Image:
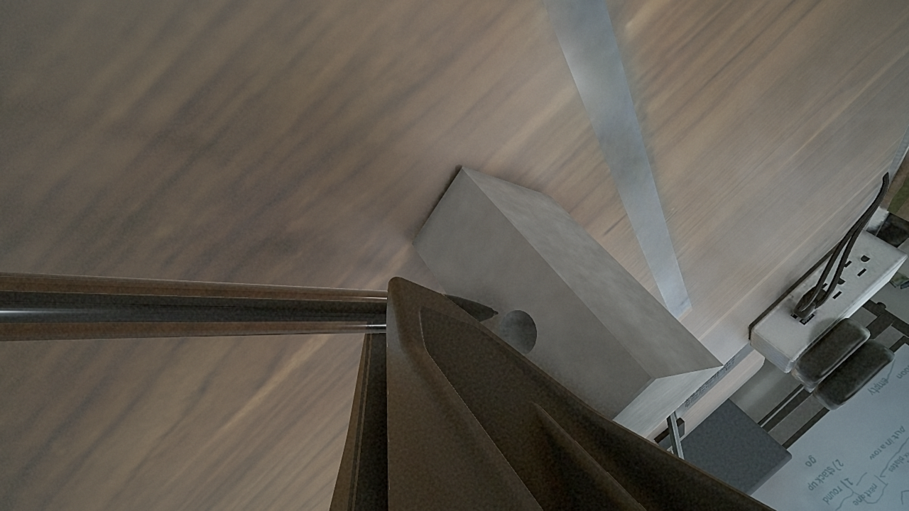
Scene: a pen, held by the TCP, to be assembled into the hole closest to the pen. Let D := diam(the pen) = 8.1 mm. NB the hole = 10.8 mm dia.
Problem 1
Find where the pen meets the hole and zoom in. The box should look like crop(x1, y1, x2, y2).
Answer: crop(420, 230, 580, 390)
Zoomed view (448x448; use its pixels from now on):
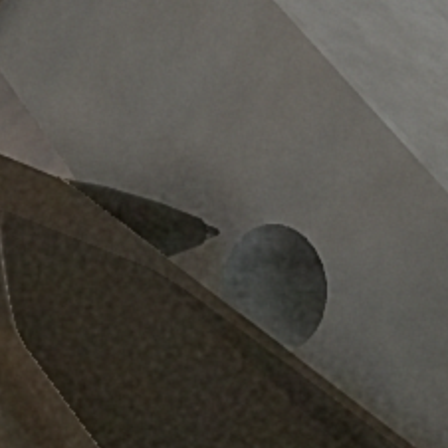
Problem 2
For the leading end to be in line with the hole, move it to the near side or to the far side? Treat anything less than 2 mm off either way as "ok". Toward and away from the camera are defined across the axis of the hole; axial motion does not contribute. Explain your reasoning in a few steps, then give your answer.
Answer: Leading end at [216, 232], hole at [273, 288]
Gap along the axis ≈ 0.8 mm
Pushed straight in, it lands at [222, 232]
Its miss has a component of 50.6 px to the far side
Scale that way ≈ 9.36 px/mm
Offset = 50.6 / 9.36 = 5.4 mm
Answer: near side
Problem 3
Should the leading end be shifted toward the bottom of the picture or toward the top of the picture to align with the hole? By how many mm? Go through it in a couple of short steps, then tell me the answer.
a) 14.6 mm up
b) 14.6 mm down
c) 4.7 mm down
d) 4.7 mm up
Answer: Leading end at [216, 232], hole at [273, 288]
Gap along the axis ≈ 0.8 mm
Pushed straight in, it lands at [222, 232]
Its miss has a component of 55.7 px toward the top of the picture
Scale that way ≈ 11.75 px/mm
Offset = 55.7 / 11.75 = 4.7 mm
Answer: c
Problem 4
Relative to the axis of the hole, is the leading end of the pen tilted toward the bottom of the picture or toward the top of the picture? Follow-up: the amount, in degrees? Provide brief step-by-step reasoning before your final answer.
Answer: Leading end at [216, 232]
10 mm back along its center line: [139, 231]
If it were straight, that would be at [141, 229]
The difference has a component of 1.2 px toward the bottom of the picture
At about 12.28 px/mm, that's 1.2 / 12.28 = 0.1 mm
Its rear end leans asin(0.1 / 10) = 1° that way, so its leading end points toward the top of the picture
Answer: up, 1°
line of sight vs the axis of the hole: 36°
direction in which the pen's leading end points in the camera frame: [0.70, 0.09, 0.71]
